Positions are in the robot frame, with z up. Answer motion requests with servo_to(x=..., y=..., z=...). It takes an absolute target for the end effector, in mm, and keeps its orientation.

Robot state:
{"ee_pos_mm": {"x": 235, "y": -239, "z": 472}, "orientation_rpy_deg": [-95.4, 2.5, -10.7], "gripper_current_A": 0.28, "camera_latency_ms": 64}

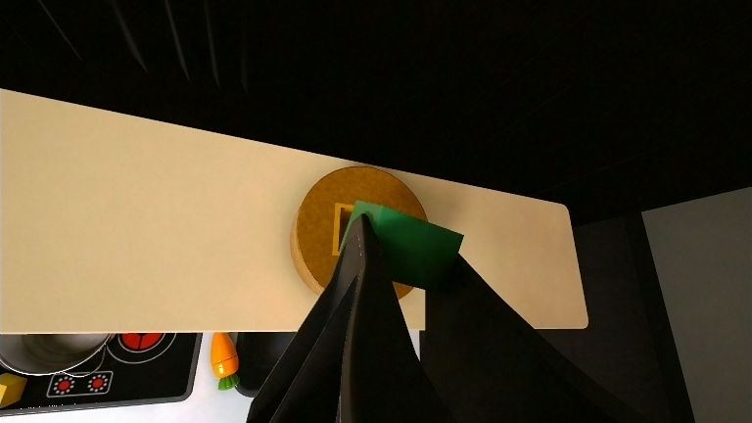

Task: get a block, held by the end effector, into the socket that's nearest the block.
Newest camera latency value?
64 ms
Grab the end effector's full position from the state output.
{"x": 235, "y": -239, "z": 472}
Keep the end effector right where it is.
servo_to(x=235, y=-239, z=472)
